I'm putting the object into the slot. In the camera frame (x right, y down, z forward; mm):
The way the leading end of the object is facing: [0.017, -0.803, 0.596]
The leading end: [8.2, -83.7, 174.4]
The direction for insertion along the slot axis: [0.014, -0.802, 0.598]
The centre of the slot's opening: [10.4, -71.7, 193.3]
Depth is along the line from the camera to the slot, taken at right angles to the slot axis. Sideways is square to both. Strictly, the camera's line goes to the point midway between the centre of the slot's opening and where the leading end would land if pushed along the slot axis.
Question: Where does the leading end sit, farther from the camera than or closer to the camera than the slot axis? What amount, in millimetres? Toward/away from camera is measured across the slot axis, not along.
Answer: Closer, 22.4 mm

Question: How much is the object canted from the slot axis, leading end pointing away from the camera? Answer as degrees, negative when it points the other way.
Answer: 0

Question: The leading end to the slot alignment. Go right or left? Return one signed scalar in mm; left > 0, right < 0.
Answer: -0.6
